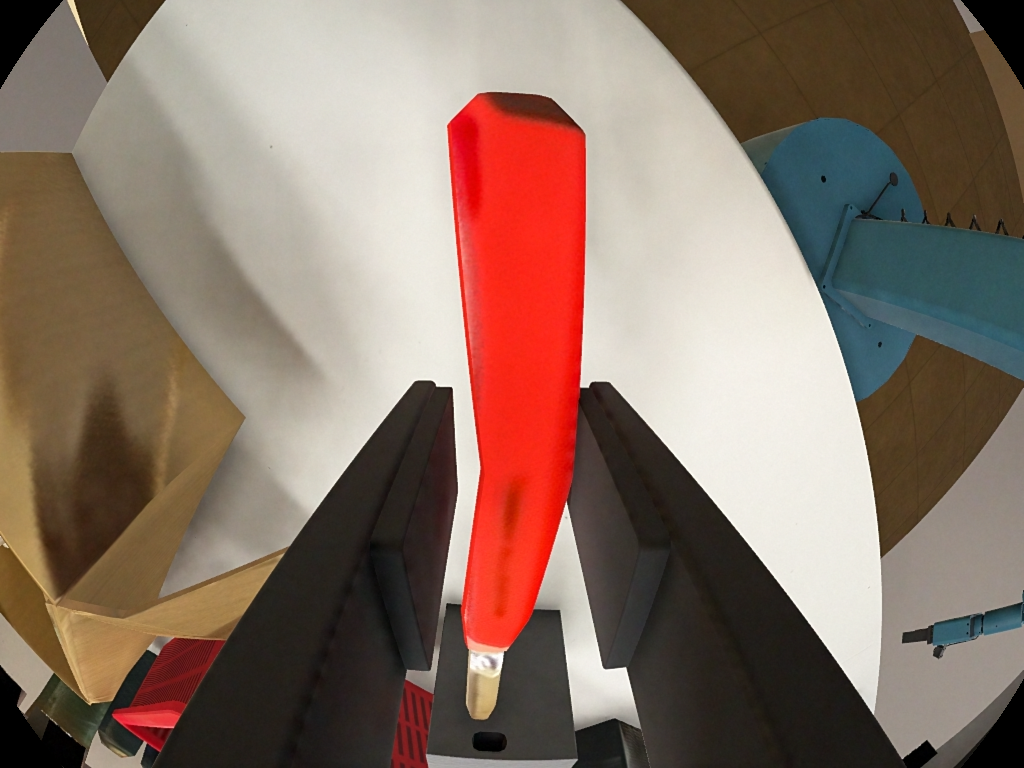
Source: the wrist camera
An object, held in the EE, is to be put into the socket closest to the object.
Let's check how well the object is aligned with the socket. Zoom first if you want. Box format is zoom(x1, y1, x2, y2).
zoom(400, 628, 540, 768)
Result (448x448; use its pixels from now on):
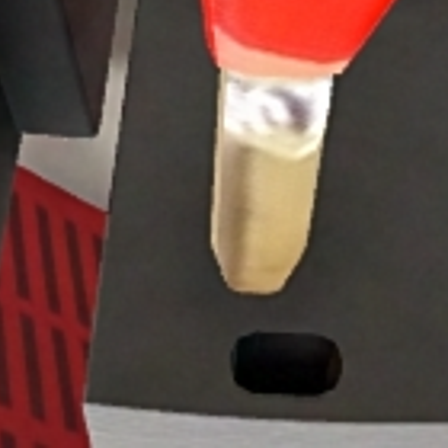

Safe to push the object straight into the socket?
Not yet. Tilt the object's back end 4° closer to the camera, pivoting on its leading end. Move the object 4.6 mm right and 3.6 mm closer to the camera. Then guide it straight in.

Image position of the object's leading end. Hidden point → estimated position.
[254, 277]

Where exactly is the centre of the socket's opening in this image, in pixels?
[286, 363]

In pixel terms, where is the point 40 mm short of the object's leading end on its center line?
[269, 59]

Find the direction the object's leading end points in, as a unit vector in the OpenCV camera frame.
[-0.08, 0.96, 0.27]

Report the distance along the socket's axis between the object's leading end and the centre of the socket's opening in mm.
16.8 mm

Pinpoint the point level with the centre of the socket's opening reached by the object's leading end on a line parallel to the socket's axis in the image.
[248, 330]

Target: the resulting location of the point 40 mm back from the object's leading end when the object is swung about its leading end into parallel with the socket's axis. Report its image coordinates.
[276, 91]
